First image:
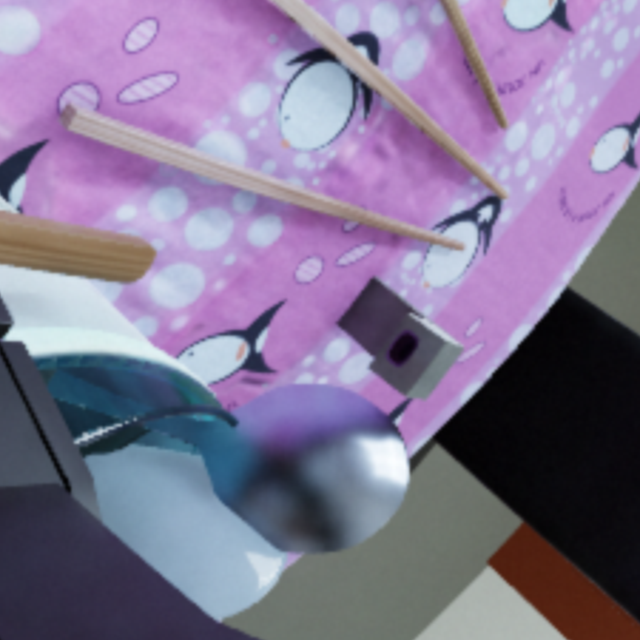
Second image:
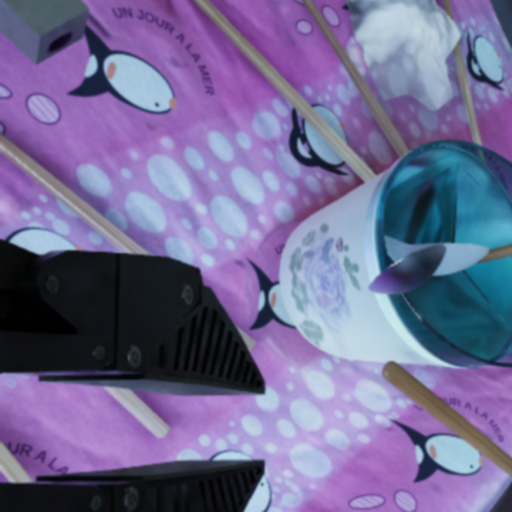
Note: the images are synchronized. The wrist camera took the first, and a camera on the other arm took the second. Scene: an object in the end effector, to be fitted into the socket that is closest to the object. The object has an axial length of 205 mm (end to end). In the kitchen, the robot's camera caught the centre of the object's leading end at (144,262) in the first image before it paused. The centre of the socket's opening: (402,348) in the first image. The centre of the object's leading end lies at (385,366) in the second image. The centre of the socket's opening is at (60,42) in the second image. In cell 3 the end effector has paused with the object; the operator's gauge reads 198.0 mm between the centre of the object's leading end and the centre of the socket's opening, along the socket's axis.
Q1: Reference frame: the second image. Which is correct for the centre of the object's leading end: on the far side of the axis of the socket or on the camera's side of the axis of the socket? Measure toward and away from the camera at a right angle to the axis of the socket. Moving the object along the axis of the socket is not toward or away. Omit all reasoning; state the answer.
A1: camera's side

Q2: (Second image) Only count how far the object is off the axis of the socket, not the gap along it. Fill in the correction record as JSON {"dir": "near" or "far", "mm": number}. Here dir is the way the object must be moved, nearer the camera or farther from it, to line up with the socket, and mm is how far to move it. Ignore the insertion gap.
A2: {"dir": "far", "mm": 2.2}
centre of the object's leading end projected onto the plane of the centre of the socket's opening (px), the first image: (408,348)
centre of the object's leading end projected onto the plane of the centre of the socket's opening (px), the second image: (58,41)
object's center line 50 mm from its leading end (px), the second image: (452,421)
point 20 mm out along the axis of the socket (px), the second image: (99,81)

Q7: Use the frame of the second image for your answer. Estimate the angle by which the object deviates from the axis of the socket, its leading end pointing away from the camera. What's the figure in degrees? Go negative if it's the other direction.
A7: -6

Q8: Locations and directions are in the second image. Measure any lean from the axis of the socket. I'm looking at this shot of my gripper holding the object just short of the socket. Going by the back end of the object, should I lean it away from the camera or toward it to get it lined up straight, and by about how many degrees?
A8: Toward the camera, 6°
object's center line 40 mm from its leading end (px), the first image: (11,238)

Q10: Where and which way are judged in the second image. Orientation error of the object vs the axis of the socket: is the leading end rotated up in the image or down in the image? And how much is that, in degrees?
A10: down, 5°

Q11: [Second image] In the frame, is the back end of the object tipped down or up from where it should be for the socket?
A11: up
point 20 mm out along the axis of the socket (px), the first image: (387,343)

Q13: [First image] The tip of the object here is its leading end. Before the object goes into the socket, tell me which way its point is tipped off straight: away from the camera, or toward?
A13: Toward

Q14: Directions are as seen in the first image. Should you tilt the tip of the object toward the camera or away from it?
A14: away
